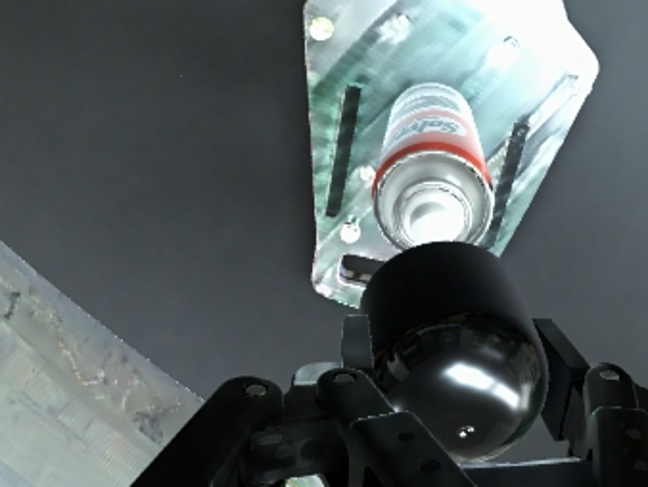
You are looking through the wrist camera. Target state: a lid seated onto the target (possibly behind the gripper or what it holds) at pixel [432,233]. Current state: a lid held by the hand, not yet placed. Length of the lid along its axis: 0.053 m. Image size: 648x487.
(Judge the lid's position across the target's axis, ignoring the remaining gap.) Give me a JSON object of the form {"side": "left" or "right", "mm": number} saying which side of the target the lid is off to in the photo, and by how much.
{"side": "right", "mm": 2.5}
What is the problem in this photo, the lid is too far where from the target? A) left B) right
B
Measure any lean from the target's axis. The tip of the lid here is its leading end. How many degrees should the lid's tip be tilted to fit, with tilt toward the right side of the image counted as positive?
7°
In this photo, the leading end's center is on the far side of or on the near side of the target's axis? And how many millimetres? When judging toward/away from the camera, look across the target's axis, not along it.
Far side, 9.3 mm
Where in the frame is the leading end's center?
(440, 312)
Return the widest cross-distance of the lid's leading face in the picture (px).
162 px
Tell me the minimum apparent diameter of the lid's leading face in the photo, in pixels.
130 px
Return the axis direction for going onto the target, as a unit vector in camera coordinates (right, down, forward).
[0.15, -0.48, 0.87]
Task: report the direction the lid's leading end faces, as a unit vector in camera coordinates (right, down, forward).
[0.02, -0.50, 0.86]
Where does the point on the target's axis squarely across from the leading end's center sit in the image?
(432, 287)
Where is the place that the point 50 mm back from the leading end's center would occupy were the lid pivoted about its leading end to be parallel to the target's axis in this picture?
(439, 421)
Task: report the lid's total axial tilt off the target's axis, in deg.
7°
